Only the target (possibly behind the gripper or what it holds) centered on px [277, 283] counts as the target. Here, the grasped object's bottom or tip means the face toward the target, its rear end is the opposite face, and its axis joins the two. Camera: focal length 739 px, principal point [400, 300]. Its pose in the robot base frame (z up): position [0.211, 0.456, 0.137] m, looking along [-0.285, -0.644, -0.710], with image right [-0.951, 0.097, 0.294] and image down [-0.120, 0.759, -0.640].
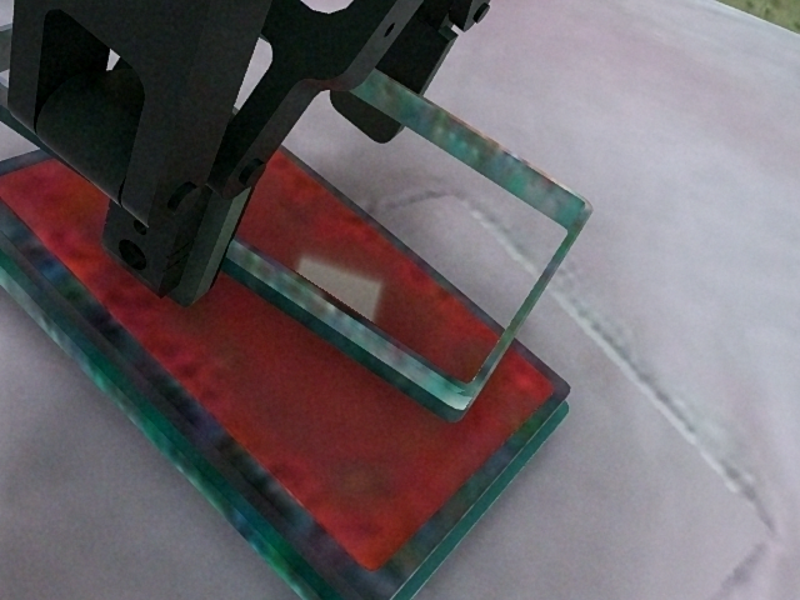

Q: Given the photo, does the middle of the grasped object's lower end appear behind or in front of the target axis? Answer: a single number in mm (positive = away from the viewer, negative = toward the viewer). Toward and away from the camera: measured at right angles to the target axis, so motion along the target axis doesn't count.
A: 30.4

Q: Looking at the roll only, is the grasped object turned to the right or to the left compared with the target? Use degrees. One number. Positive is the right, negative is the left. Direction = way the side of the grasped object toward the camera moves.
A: 10

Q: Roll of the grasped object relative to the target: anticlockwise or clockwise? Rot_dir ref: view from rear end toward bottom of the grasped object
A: anticlockwise

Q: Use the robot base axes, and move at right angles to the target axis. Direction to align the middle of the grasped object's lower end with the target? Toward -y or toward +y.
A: +y

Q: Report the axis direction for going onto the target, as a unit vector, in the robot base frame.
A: [0.00, 0.00, -1.00]

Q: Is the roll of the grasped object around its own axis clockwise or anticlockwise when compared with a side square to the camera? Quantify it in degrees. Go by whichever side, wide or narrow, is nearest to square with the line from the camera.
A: clockwise, 26 degrees

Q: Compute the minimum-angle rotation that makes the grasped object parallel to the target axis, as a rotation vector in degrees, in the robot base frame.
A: [1, 0, 0]

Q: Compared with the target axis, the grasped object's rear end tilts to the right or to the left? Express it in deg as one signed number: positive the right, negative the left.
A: 0
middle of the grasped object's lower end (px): [296, 164]
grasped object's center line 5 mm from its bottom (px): [300, 148]
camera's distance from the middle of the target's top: 16.3 cm
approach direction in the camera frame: [-0.29, 0.64, 0.71]
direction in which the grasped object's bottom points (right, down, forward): [-0.30, 0.63, 0.72]
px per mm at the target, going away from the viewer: 3.4

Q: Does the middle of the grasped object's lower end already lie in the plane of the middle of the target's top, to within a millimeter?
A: no
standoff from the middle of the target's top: 8.8 mm
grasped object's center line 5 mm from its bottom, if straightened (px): [300, 147]
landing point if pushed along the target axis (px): [289, 192]
